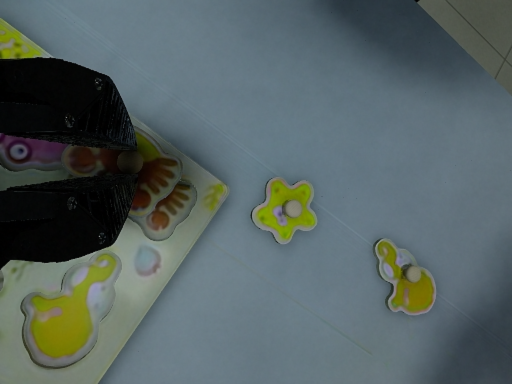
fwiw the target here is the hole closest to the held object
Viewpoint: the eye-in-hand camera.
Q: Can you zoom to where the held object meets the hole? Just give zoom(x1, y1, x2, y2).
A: zoom(0, 20, 250, 270)
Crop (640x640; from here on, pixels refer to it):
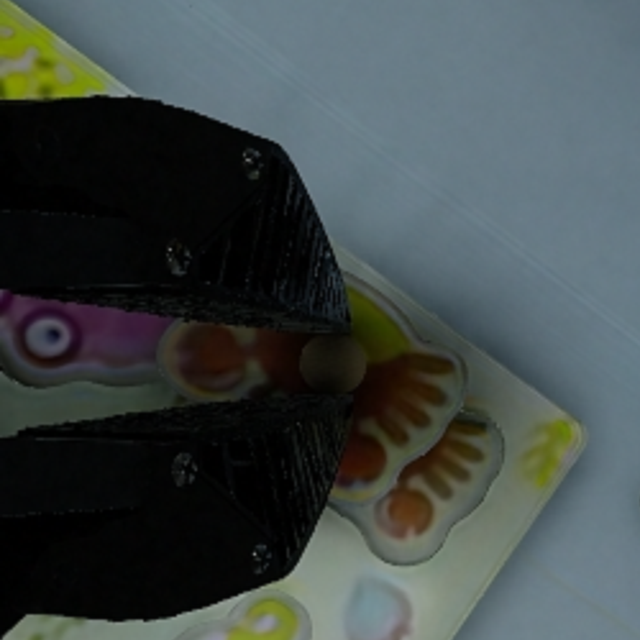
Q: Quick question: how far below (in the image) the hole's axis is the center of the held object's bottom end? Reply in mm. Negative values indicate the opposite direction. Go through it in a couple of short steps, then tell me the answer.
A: Bottom at (319,368), hole at (373,442)
Gap along the axis ≈ 25.5 mm
Pushed straight in, it lands at (323,383)
Its miss has a component of 57.5 px toward the top of the picture
Scale that way ≈ 4.03 px/mm
Offset = 57.5 / 4.03 = 14.3 mm
Answer: -14.3
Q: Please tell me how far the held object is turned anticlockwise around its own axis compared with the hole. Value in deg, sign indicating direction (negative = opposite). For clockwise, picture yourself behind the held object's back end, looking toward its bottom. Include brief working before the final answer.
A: Across its bottom, its midline runs from (253,446) to (384,293)
Matched to the hole, that would run from (254,446) to (383,293)
So it's rolled about 1° clockwise
Answer: -1
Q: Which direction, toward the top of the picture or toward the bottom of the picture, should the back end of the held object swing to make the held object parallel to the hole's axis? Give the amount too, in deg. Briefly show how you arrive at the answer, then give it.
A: Bottom at (319,368)
10 mm back along its center line: (321,369)
If it were straight, that would be at (318,361)
The difference has a component of 7.6 px toward the bottom of the picture
At about 4.72 px/mm, that's 7.6 / 4.72 = 1.6 mm
Its back end leans asin(1.6 / 10) = 9° that way, so its bottom points toward the top of the picture
Answer: up, 9°
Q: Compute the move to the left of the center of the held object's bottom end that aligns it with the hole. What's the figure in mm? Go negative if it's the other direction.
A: -12.1
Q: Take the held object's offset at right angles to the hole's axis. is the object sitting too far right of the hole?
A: no
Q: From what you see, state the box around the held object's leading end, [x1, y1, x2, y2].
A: [158, 222, 465, 504]
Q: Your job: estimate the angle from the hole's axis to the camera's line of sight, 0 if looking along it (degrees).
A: 4°
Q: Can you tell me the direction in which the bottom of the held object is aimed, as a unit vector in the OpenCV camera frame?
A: [-0.37, -0.09, 0.93]
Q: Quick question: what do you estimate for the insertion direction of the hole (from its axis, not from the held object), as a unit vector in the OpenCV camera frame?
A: [-0.30, 0.07, 0.95]
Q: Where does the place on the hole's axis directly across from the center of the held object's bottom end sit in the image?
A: (375,434)
